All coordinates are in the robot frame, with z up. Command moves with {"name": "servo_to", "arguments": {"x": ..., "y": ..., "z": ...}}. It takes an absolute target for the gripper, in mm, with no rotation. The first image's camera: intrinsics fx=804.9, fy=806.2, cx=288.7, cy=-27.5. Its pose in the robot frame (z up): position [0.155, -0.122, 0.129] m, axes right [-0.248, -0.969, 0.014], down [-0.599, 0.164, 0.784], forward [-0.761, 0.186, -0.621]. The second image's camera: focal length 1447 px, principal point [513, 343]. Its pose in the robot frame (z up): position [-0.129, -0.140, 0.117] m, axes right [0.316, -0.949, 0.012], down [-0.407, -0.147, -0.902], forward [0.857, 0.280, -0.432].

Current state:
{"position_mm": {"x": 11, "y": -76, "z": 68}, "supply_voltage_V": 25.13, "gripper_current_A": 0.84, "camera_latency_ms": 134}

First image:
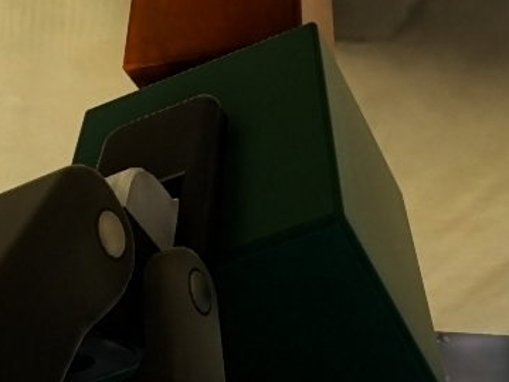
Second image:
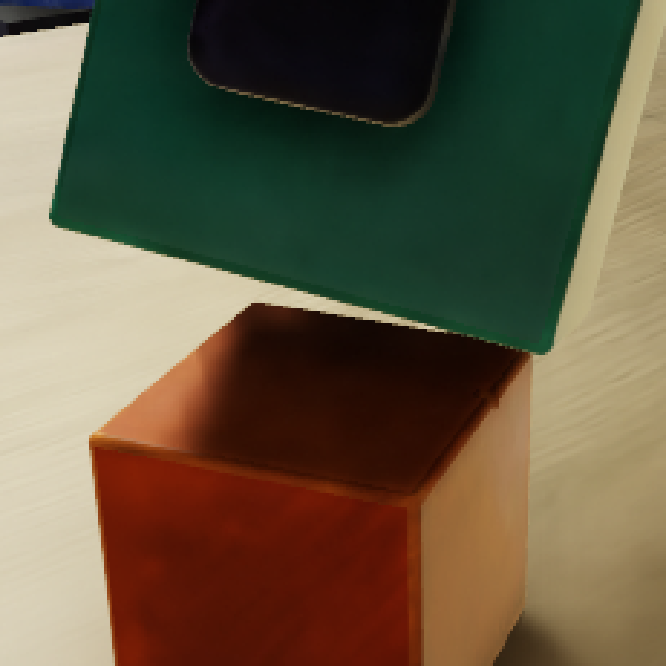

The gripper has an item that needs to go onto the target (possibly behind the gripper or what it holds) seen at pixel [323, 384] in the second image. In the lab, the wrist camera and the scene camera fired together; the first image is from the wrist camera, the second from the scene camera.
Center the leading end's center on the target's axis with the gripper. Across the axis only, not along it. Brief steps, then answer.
Now at {"x": 11, "y": -76, "z": 68}
Move by {"x": -1, "y": 4, "z": 0}
x: 11 - 1 = 10
y: -76 + 4 = -72
z: 68 + 0 = 68
So: {"name": "servo_to", "arguments": {"x": 10, "y": -72, "z": 68}}
